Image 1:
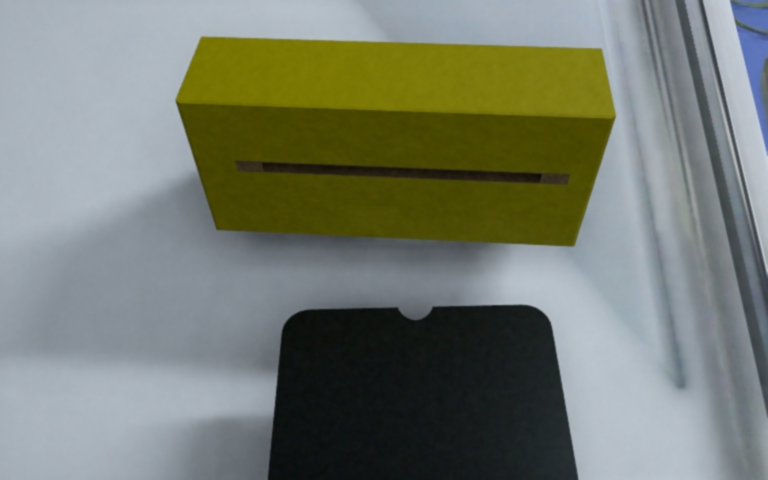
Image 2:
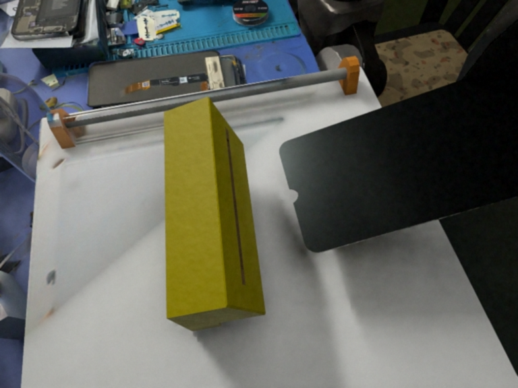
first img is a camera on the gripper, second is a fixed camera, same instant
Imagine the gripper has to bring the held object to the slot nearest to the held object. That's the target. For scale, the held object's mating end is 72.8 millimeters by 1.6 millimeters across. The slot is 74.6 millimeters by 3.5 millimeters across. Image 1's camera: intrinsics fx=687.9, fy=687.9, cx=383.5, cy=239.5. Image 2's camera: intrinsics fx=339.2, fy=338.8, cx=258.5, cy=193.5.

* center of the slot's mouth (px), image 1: (400, 172)
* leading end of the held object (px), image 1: (415, 308)
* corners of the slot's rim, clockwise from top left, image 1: (261, 162), (541, 173), (539, 182), (263, 171)
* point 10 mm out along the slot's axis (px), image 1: (398, 200)
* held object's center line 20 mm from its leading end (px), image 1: (417, 374)
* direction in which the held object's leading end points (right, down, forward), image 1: [-0.01, -0.80, 0.60]
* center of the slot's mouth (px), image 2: (234, 198)
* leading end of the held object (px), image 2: (291, 196)
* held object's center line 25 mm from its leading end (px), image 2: (333, 182)
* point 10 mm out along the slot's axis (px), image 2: (252, 193)
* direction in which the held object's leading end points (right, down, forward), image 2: [-0.94, 0.31, 0.17]
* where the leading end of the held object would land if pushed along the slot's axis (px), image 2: (251, 206)
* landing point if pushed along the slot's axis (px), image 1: (418, 238)

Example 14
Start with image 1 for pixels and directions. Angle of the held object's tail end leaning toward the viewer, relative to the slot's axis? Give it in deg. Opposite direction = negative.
-2.1

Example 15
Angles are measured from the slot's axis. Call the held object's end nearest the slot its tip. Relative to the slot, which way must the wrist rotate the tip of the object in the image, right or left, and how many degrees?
Right, 4.5 degrees

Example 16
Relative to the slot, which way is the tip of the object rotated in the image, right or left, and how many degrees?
Left, 4.5 degrees

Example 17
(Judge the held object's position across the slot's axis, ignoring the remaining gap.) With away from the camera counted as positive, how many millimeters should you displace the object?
-27.6 mm

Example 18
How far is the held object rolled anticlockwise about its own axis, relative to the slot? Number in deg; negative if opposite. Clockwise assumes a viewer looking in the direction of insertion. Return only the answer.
1.1

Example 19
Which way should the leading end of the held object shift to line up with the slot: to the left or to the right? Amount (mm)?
left, 6.5 mm

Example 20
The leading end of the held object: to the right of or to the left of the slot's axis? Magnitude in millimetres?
right, 6.5 mm
